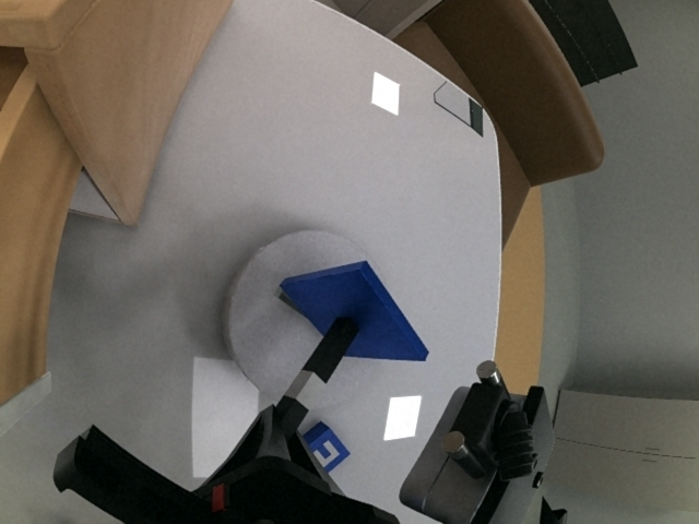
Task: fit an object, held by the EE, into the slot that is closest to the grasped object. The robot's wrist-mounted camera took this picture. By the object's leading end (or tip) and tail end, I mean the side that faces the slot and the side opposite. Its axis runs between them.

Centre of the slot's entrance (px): (321,321)
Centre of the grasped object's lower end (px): (314,320)
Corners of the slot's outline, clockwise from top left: (284,287), (359,341), (354,350), (278,297)
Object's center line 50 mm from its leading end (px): (365,318)
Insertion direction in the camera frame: [-0.52, 0.09, 0.85]
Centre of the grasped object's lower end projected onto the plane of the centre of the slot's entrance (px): (310,319)
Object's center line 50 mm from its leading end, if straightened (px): (350,326)

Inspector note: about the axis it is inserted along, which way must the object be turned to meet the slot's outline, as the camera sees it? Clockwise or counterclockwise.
counterclockwise

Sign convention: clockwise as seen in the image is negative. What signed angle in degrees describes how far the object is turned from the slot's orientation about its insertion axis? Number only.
-11

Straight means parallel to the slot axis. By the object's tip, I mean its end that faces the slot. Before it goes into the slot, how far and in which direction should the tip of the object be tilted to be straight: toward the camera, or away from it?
12° away from the camera

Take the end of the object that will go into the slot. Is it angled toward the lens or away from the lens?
Toward the lens

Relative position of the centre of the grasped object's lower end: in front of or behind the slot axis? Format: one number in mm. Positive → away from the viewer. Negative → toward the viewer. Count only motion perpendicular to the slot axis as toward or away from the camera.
-9

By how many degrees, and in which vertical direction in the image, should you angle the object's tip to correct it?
7° up

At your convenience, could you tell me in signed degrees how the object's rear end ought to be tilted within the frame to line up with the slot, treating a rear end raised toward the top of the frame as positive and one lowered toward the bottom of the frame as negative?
-7°
